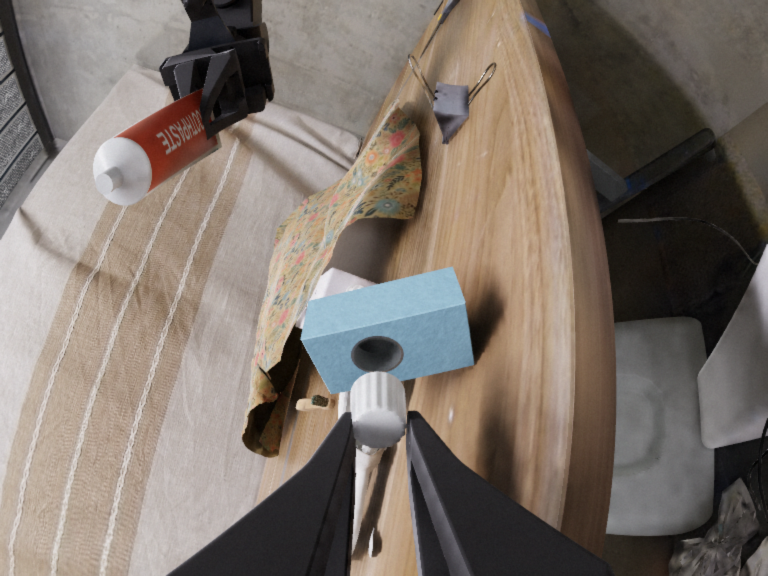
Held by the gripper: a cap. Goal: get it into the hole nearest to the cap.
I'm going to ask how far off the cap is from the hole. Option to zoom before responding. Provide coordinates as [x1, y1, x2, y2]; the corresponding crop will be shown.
[240, 250, 460, 470]
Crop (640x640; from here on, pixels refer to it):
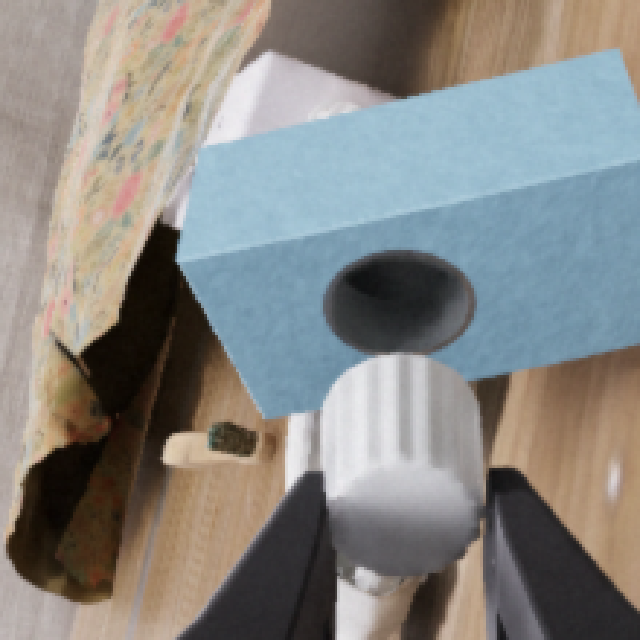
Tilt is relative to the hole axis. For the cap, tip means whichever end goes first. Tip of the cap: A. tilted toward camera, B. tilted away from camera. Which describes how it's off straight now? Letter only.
B
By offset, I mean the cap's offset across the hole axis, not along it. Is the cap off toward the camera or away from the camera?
toward the camera
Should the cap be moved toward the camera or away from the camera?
away from the camera
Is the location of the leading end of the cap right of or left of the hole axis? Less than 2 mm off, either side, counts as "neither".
neither
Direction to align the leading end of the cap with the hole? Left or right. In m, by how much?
right, 0.0003 m
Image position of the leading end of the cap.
(400, 419)
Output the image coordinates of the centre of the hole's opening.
(399, 307)
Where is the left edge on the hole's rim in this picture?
(330, 308)
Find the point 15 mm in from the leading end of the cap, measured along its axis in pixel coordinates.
(403, 504)
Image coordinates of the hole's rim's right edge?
(468, 304)
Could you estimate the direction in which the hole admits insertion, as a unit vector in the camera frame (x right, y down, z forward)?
[-0.04, -0.56, 0.83]
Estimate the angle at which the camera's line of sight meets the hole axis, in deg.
45°
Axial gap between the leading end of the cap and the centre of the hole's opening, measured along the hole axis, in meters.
0.0274 m
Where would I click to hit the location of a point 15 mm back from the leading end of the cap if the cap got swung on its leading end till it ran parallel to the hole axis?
(404, 535)
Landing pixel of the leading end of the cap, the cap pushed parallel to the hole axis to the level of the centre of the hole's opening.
(395, 252)
